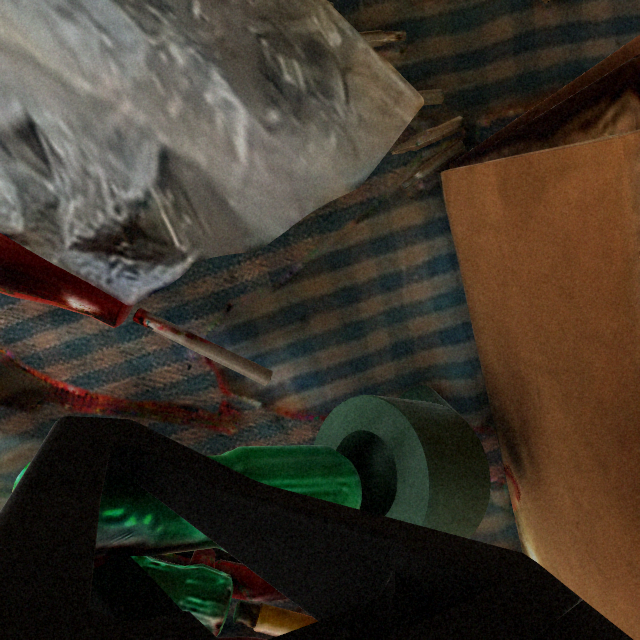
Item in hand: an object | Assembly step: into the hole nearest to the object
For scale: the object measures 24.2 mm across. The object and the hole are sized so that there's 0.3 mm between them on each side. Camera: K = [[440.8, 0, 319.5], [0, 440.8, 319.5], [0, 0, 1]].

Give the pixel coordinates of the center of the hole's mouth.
[362, 475]
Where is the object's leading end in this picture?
[340, 489]
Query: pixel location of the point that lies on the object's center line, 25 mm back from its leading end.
[268, 496]
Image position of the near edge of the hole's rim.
[397, 472]
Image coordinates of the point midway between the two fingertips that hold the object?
[75, 477]
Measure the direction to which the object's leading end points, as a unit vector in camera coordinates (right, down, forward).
[0.74, 0.18, 0.65]
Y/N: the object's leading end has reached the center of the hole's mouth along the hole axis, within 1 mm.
no
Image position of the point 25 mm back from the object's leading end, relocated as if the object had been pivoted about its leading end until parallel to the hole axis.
[268, 495]
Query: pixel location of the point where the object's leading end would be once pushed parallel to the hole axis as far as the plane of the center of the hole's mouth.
[351, 488]
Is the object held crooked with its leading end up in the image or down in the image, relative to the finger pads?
up
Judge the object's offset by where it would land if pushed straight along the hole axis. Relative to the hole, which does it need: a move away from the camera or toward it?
toward
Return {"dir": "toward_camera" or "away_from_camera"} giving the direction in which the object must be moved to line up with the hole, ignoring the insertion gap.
{"dir": "toward_camera"}
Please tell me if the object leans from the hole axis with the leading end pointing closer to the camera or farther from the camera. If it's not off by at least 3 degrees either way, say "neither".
neither
